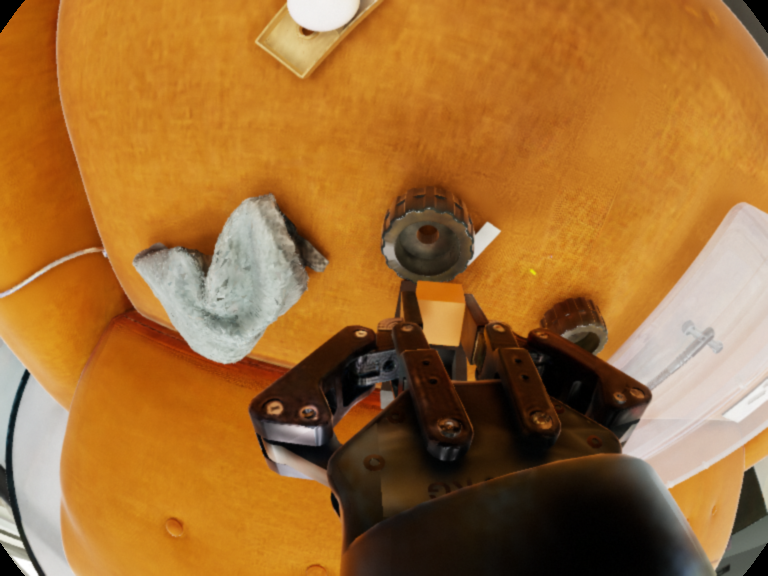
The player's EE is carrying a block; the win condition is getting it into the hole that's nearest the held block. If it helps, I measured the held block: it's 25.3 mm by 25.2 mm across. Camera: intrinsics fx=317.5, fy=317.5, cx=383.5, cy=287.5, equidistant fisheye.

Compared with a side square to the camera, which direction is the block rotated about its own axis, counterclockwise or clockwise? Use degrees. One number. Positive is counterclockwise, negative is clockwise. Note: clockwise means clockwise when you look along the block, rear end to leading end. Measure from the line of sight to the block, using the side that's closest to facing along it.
3
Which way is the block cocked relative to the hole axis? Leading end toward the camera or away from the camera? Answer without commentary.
Toward
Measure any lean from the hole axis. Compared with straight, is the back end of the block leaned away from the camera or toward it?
Away from the camera
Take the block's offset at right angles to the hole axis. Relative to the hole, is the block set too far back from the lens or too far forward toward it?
Too far back from the lens, 5.9 mm.
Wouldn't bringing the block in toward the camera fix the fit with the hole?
Yes
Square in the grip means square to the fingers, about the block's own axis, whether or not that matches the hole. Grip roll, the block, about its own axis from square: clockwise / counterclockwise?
Clockwise
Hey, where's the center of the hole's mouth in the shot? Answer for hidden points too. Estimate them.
[431, 366]
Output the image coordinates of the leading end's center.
[435, 332]
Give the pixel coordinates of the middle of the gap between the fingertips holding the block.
[435, 310]
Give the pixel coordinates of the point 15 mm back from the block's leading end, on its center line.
[438, 308]
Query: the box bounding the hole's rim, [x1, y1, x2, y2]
[404, 346, 455, 388]
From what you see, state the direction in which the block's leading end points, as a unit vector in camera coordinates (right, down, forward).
[-0.03, 0.92, 0.39]
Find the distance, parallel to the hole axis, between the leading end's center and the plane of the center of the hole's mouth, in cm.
2.31 cm
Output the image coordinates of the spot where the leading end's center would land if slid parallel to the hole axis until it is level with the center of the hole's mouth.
[431, 358]
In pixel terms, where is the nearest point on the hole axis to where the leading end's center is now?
[435, 340]
